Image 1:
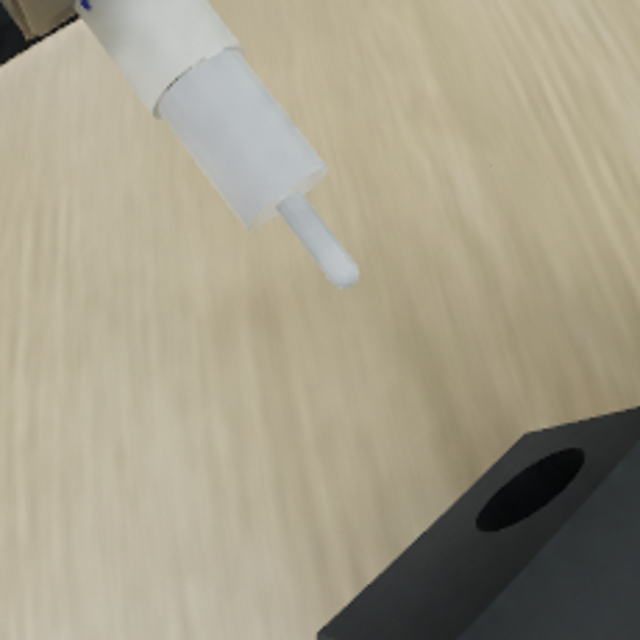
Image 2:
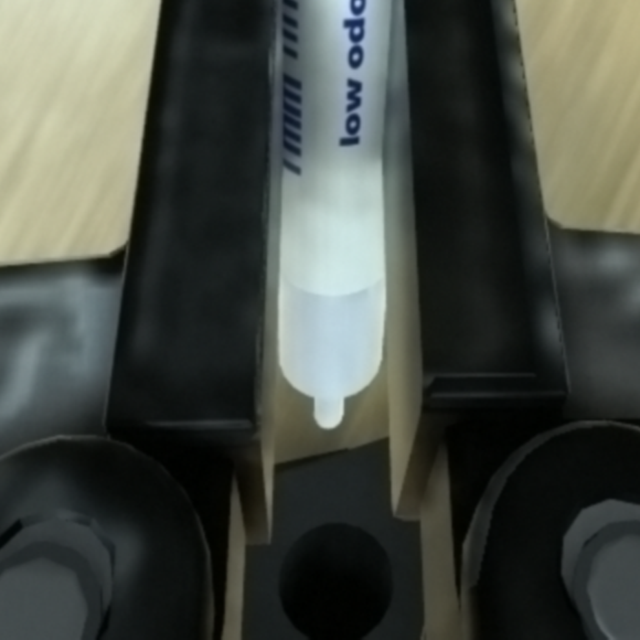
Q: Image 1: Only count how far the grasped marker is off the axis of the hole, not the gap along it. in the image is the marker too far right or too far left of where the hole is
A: too far left

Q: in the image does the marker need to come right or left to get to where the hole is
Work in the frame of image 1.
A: right

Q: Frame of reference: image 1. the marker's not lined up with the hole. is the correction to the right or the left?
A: to the right

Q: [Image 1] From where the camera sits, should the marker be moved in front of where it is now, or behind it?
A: in front

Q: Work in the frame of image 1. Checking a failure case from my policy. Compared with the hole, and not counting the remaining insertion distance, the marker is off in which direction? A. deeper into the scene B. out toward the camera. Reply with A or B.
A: A
